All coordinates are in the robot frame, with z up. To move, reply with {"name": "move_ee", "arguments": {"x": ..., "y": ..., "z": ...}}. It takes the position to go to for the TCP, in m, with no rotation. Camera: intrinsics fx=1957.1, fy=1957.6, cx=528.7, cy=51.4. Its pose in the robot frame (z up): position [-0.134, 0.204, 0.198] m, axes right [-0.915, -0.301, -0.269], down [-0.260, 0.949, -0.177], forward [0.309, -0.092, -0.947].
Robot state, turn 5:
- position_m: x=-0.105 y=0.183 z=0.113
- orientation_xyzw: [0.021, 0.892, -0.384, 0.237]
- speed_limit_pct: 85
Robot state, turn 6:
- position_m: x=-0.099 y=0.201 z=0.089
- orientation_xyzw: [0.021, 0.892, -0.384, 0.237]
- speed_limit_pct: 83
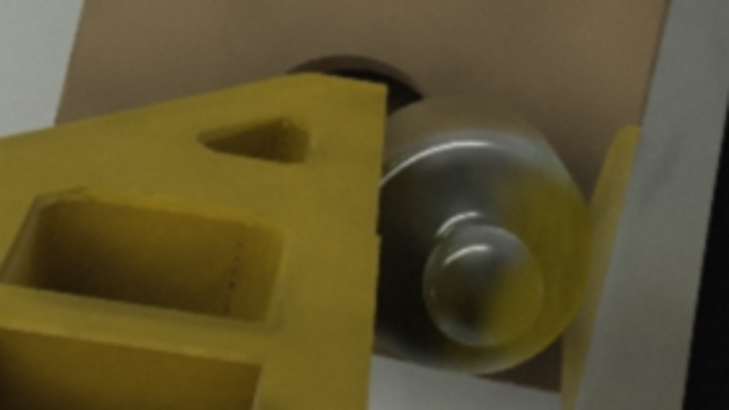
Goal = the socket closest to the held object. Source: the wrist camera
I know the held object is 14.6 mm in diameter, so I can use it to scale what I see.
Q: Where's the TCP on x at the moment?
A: -0.099 m

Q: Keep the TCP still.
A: {"name": "move_ee", "arguments": {"x": -0.099, "y": 0.201, "z": 0.089}}

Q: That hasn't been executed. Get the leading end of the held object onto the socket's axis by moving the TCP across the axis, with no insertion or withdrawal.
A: {"name": "move_ee", "arguments": {"x": -0.091, "y": 0.201, "z": 0.092}}

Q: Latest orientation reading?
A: [0.021, 0.892, -0.384, 0.237]
